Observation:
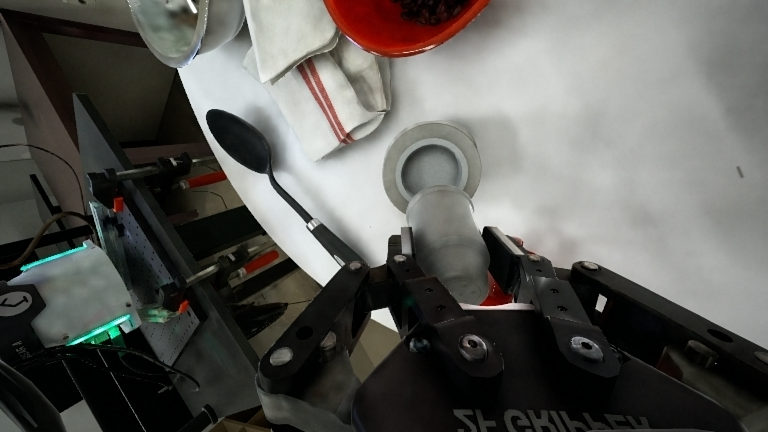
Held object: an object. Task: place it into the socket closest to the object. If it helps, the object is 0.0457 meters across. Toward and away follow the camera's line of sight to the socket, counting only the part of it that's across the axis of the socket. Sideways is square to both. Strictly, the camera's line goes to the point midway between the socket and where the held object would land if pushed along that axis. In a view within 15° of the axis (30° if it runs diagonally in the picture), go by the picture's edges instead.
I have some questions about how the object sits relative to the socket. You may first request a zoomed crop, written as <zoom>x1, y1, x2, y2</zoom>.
<zoom>300, 60, 580, 340</zoom>
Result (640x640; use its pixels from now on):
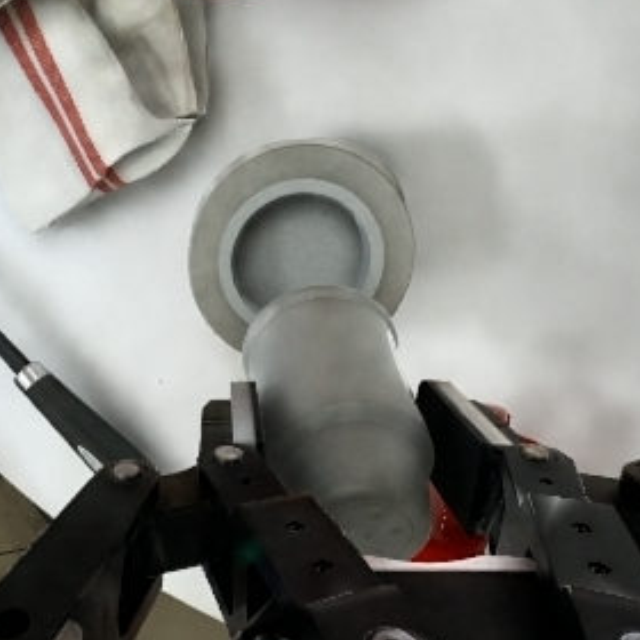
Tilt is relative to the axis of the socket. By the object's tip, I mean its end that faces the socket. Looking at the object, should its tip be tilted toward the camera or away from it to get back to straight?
away
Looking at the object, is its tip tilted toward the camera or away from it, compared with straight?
toward
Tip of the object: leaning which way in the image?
Right
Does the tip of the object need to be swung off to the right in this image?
No.
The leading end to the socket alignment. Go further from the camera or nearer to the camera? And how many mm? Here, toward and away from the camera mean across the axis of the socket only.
18.2 mm nearer
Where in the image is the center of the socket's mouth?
(300, 263)
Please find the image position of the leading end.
(318, 350)
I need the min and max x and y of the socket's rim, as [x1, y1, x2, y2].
[231, 192, 370, 328]
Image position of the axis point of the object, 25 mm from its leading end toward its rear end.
(330, 401)
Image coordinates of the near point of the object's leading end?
(285, 291)
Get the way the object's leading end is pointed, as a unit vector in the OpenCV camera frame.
[0.04, -0.55, 0.83]
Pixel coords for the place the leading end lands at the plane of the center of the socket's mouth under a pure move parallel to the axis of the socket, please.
(303, 318)
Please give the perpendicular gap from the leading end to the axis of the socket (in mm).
19.7
